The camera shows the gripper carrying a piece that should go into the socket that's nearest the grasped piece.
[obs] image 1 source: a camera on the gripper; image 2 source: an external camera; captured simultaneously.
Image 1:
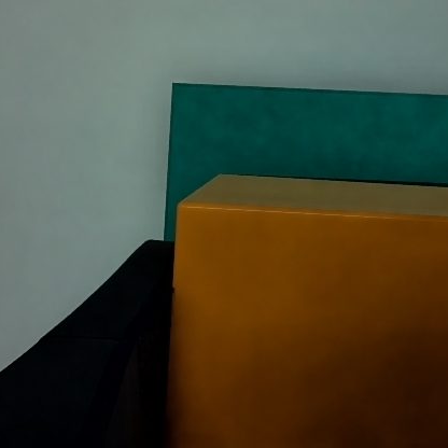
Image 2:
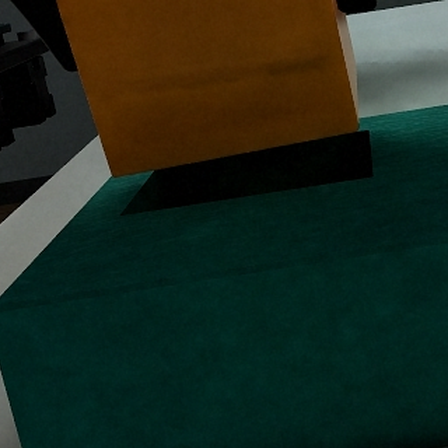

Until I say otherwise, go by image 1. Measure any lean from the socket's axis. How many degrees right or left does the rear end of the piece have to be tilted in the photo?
2.8° right.
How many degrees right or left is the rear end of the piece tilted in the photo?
2.8° left.
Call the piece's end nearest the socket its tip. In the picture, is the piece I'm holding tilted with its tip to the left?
No
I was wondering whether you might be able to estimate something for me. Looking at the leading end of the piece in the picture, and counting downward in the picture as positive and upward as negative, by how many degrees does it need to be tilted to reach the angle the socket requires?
+7.5°
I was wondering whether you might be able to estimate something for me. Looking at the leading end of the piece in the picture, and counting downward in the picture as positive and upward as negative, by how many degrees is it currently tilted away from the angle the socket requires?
-7.5°
